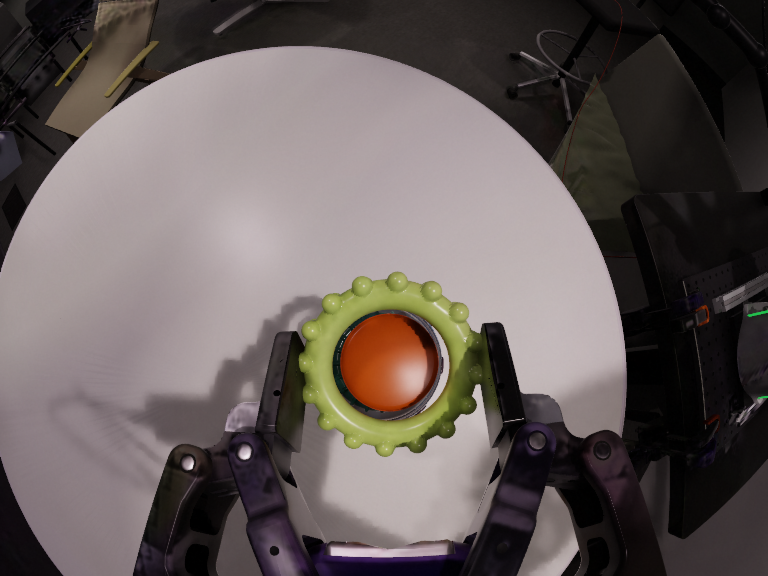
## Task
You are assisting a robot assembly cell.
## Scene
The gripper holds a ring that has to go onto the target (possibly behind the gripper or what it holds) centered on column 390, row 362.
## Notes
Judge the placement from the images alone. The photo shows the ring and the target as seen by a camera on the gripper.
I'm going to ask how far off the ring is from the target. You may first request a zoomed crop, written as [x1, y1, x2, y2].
[230, 250, 540, 560]
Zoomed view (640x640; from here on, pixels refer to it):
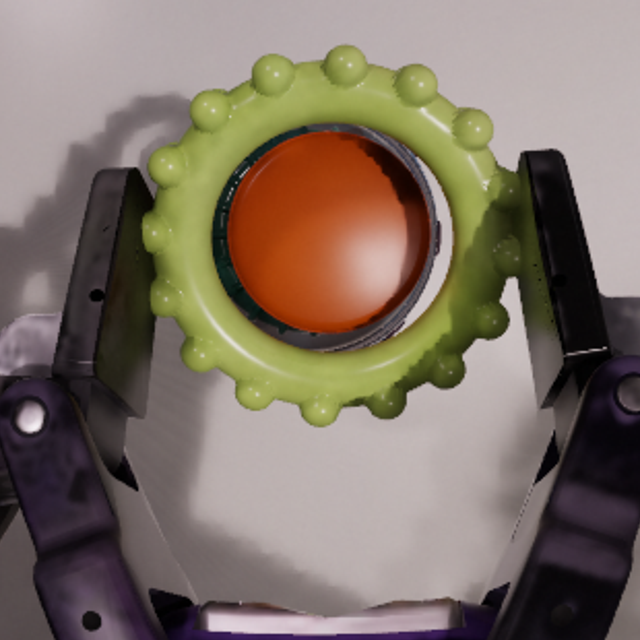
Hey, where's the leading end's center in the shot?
(332, 232)
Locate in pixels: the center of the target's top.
(331, 232)
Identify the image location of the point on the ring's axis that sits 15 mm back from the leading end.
(331, 256)
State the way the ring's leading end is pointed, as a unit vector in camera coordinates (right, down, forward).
[0.03, -0.04, 1.00]
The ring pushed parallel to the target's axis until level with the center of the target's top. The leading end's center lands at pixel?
(329, 232)
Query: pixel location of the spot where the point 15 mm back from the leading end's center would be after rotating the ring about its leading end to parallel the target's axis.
(340, 233)
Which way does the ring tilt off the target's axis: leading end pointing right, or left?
right
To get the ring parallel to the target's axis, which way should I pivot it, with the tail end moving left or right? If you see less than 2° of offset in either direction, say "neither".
right
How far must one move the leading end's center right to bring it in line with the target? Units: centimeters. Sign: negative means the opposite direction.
0.0
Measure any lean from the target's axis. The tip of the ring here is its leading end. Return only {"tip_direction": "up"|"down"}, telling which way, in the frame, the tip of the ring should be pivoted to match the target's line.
{"tip_direction": "down"}
